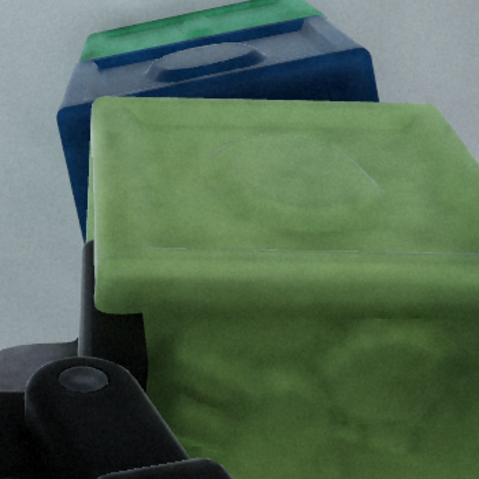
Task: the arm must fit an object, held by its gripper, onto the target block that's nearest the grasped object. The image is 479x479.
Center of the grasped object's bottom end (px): [250, 248]
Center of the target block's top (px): [240, 233]
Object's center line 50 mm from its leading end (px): [304, 442]
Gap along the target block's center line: 8.6 mm
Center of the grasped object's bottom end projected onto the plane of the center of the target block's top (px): [246, 233]
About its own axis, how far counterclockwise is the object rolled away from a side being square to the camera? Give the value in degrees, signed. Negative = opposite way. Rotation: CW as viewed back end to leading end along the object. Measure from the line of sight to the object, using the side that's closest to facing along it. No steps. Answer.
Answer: -18
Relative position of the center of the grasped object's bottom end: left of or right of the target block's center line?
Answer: Right
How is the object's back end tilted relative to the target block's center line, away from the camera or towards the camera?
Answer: Away
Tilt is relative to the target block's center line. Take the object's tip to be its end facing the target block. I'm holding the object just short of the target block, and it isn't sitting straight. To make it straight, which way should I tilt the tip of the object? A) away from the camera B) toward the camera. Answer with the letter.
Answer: A
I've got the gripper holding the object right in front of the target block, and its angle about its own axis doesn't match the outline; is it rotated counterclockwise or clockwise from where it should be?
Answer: It's rotated 14° clockwise from where it should be.
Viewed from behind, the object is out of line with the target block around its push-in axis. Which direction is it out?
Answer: Clockwise
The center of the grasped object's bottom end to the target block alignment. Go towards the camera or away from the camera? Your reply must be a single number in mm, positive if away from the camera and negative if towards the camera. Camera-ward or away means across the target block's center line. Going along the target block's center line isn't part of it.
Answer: -0.3
